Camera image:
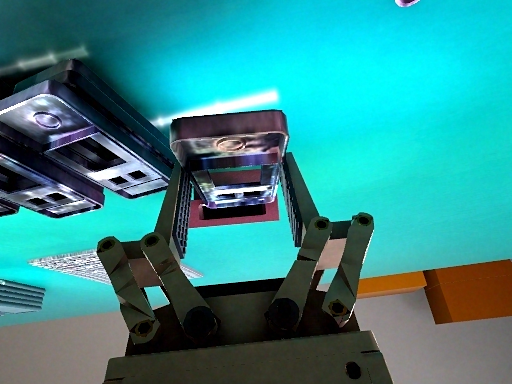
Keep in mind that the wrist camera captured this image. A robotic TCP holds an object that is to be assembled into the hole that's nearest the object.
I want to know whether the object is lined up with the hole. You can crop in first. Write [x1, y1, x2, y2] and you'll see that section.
[120, 120, 290, 290]
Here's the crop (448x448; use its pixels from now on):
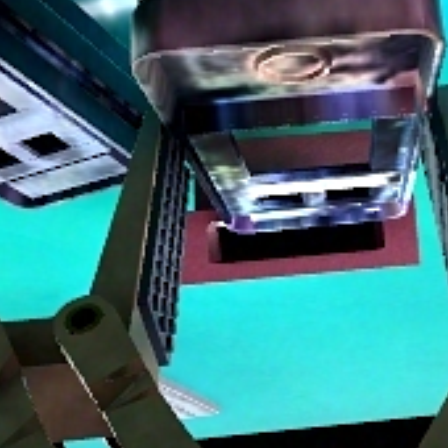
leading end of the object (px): [317, 208]
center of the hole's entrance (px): [296, 236]
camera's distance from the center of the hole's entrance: 26.7 cm
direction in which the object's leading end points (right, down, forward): [-0.01, 0.28, 0.96]
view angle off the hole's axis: 1 degree
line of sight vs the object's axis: 15 degrees
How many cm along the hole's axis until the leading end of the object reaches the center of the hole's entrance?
Hard to tell from nearly end-on: probably 0 to 1 cm. A look from the side would help.
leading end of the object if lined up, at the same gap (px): [296, 236]
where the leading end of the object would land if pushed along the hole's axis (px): [317, 208]
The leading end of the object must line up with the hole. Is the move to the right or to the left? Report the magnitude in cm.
left, 0.7 cm
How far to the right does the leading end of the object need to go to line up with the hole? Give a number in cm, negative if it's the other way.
-0.7
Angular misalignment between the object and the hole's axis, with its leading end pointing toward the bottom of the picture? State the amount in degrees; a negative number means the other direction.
12
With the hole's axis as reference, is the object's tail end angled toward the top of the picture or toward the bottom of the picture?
up
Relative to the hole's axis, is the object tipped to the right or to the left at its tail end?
left
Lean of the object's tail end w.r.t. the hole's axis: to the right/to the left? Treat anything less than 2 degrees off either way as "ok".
left
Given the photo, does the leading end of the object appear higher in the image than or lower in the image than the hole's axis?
higher
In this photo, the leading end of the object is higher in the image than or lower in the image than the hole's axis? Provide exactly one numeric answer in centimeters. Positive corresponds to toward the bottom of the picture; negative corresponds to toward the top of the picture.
-0.9
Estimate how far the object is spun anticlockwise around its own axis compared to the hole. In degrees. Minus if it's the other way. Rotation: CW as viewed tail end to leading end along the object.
0
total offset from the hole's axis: 1.1 cm
